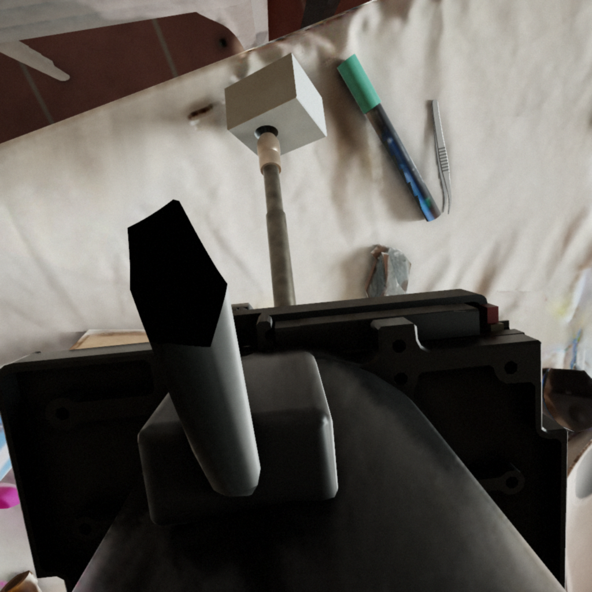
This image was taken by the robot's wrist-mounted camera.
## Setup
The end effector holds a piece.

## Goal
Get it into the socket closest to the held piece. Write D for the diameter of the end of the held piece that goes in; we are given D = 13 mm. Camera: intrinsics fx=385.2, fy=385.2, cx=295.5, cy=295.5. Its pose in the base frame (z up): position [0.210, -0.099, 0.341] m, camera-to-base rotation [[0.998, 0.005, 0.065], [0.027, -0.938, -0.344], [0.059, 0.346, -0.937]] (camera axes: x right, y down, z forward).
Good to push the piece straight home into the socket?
No. Tilt the piece's back end 13° away from the camera, pivoting on its leading end. Then slide it straight in.

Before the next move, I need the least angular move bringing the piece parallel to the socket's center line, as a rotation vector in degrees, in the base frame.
[13, 1, 0]

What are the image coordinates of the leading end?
(267, 137)

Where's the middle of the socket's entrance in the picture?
(266, 133)

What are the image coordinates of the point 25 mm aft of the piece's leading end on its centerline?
(270, 169)

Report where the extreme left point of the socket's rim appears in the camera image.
(254, 134)

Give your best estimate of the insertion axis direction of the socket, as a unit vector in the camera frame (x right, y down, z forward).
[-0.10, -0.97, 0.24]

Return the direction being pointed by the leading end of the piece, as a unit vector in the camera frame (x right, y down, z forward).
[-0.11, -0.89, 0.45]

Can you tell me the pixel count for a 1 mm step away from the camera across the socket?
1.1

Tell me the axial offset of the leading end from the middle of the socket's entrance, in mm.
2.9

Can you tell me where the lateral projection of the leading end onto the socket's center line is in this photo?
(266, 137)

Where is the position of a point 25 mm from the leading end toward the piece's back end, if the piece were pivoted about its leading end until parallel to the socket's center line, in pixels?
(271, 175)

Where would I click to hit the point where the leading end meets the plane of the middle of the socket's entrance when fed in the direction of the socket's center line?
(267, 133)
